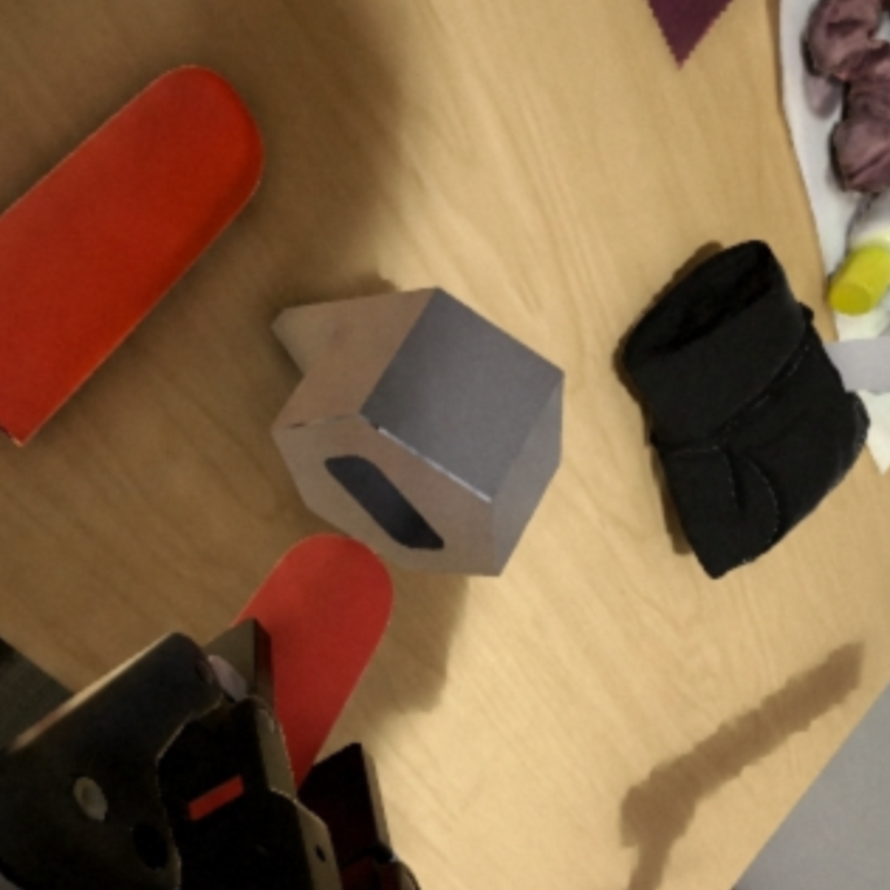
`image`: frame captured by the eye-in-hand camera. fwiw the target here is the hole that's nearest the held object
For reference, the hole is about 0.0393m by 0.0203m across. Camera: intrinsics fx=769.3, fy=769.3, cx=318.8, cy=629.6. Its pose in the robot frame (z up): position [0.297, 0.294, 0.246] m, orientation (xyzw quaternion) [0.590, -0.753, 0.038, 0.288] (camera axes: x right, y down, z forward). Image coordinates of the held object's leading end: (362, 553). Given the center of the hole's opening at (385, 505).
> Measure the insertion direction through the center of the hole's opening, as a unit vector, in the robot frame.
[0.59, -0.78, -0.21]

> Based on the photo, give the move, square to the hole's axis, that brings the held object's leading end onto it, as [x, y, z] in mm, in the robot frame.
[3.6, 1.8, 3.2]

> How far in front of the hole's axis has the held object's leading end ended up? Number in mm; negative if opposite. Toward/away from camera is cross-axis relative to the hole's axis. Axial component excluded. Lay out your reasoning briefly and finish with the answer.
Leading end at (362, 553), hole at (385, 505)
Gap along the axis ≈ 13.3 mm
Pushed straight in, it lands at (385, 514)
Its miss has a component of 7.8 px away from the viewer
Scale that way ≈ 1.57 px/mm
Offset = 7.8 / 1.57 = 5.0 mm
So: -5.0

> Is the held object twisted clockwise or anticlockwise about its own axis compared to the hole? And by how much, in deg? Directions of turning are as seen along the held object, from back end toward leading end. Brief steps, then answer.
Across its leading end, its midline runs from (344, 531) to (379, 574)
Matched to the hole, that would run from (340, 530) to (383, 575)
So it's rolled about 8° clockwise
So: 8 deg clockwise

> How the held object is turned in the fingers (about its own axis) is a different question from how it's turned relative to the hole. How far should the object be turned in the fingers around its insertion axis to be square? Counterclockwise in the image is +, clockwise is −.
11°

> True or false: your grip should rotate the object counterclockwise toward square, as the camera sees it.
True

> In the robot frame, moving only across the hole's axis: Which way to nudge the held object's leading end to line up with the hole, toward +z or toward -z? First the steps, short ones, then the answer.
Move to the right ≈ -1.4 mm, along [-0.59, -0.59, 0.55]
Move away from the viewer ≈ -4.9 mm, along [-0.55, -0.20, -0.81]
z: -1.4 × 0.55 + -4.9 × -0.81 = 3.2 mm
So: +z

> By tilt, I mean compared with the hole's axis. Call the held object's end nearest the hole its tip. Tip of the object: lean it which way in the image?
Left

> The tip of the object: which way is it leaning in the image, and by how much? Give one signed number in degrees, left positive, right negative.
-2°

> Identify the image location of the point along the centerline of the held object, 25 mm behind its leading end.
(314, 629)

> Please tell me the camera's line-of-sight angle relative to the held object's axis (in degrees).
69

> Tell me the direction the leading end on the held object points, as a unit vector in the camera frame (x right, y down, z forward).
[0.52, -0.82, 0.25]

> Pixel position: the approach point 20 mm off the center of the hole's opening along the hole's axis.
(349, 565)

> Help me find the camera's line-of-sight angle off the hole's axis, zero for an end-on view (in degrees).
65
